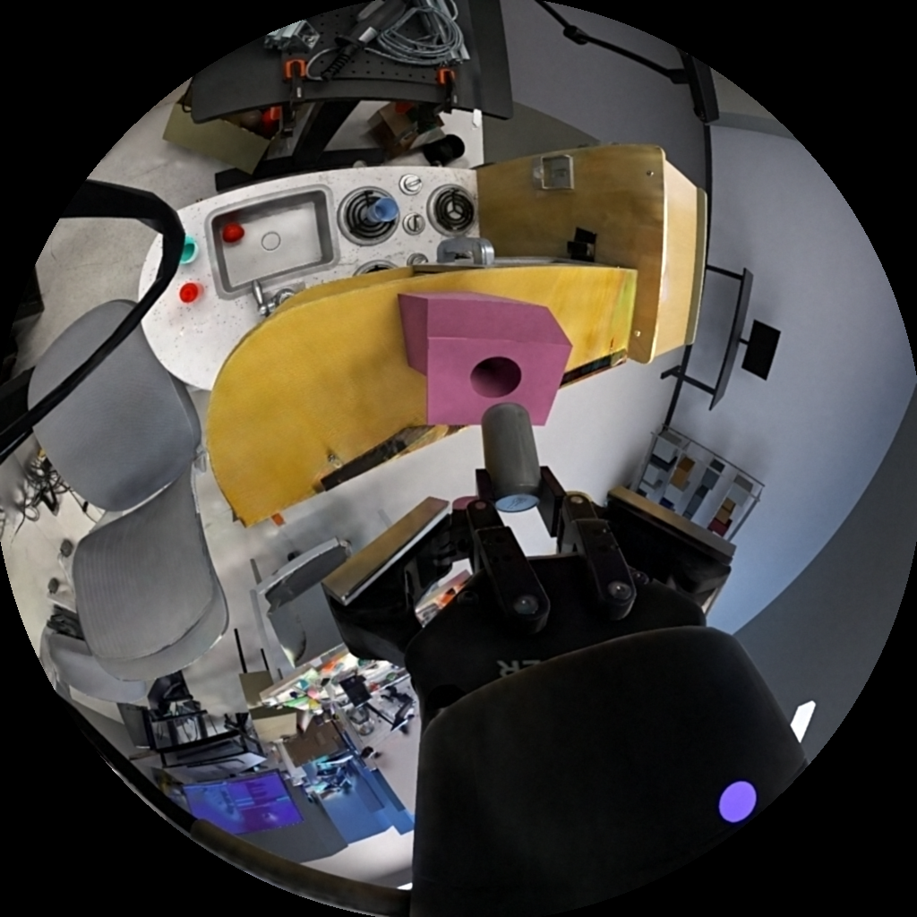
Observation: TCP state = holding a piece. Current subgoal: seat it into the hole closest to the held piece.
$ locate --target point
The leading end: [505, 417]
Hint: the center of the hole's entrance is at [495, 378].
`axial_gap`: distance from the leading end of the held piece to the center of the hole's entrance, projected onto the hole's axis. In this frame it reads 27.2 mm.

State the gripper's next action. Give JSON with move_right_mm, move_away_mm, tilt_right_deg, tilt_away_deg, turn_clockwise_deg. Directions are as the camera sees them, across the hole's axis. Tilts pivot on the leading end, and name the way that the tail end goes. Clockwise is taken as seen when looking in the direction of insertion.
{"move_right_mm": 0.3, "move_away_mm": -8.0, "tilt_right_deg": 4, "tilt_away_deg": -6, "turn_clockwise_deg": 0}

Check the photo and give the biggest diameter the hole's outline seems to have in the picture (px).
52 px

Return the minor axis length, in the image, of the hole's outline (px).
41 px

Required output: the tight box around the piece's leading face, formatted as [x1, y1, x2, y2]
[481, 401, 528, 431]

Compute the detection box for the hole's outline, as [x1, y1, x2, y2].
[469, 356, 521, 398]

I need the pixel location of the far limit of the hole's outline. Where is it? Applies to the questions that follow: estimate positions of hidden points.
[500, 397]

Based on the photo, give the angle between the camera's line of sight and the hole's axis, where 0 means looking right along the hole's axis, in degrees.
39 degrees

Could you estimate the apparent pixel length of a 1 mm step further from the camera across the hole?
1.3

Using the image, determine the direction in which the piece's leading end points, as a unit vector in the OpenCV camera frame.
[-0.03, -0.85, 0.52]

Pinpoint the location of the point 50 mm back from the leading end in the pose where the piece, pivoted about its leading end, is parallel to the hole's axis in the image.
[521, 490]

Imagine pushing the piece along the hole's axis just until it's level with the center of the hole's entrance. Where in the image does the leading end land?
[497, 387]
